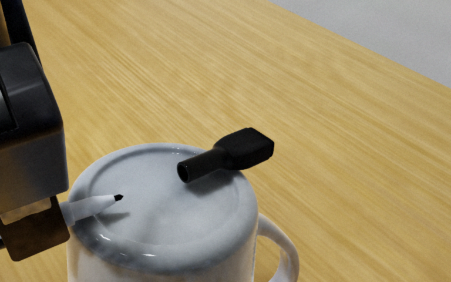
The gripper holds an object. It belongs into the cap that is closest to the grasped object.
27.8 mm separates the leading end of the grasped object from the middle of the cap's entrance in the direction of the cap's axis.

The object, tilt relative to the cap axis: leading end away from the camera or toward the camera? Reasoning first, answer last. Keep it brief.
Leading end at (123, 195)
20 mm back along its center line: (74, 211)
If it were straight, that would be at (77, 215)
The difference has a component of 2.9 px away from the camera
At about 0.81 px/mm, that's 2.9 / 0.81 = 3.6 mm
Its tail end leans asin(3.6 / 20) = 10° that way, so its leading end points toward the camera
Final answer: Toward

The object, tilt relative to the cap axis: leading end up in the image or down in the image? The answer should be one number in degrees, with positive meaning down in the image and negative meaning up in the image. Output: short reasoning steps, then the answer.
Leading end at (123, 195)
20 mm back along its center line: (74, 211)
If it were straight, that would be at (77, 215)
The difference has a component of 4.7 px up in the image
At about 2.62 px/mm, that's 4.7 / 2.62 = 1.8 mm
Its tail end leans asin(1.8 / 20) = 5° that way, so its leading end points down in the image
Final answer: 5

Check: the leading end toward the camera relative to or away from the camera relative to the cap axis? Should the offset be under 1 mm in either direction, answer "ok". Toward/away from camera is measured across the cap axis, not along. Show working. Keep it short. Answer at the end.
Leading end at (123, 195), cap at (183, 173)
Gap along the axis ≈ 27.8 mm
Pushed straight in, it lands at (179, 172)
Its miss has a component of 2.5 px away from the camera
Scale that way ≈ 1.14 px/mm
Offset = 2.5 / 1.14 = 2.2 mm
Final answer: Away

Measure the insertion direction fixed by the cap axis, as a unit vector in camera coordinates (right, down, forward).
[0.76, -0.31, 0.57]

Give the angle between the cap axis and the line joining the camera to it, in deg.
61 degrees

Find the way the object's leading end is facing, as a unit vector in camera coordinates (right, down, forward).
[0.87, -0.26, 0.41]
